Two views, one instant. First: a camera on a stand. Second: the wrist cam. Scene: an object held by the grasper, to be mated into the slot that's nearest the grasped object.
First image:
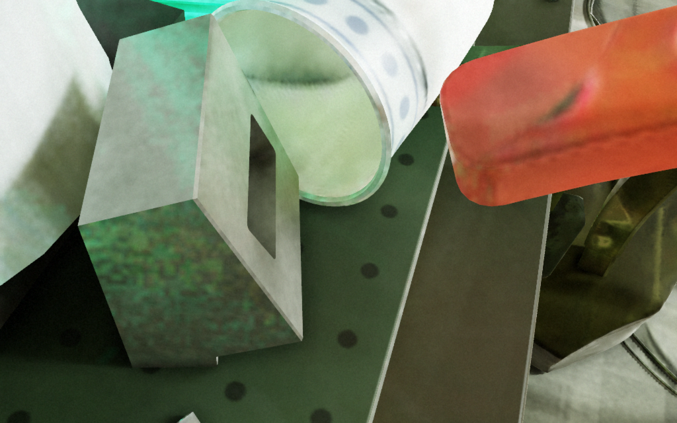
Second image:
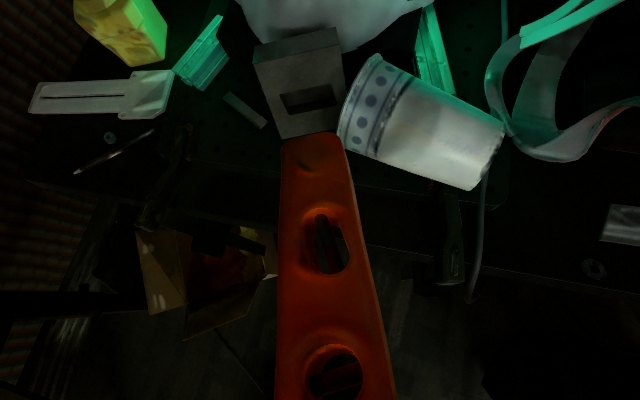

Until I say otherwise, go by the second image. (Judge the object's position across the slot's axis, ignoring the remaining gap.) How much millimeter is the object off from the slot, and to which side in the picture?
1 mm to the right
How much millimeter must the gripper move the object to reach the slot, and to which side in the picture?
1 mm to the left
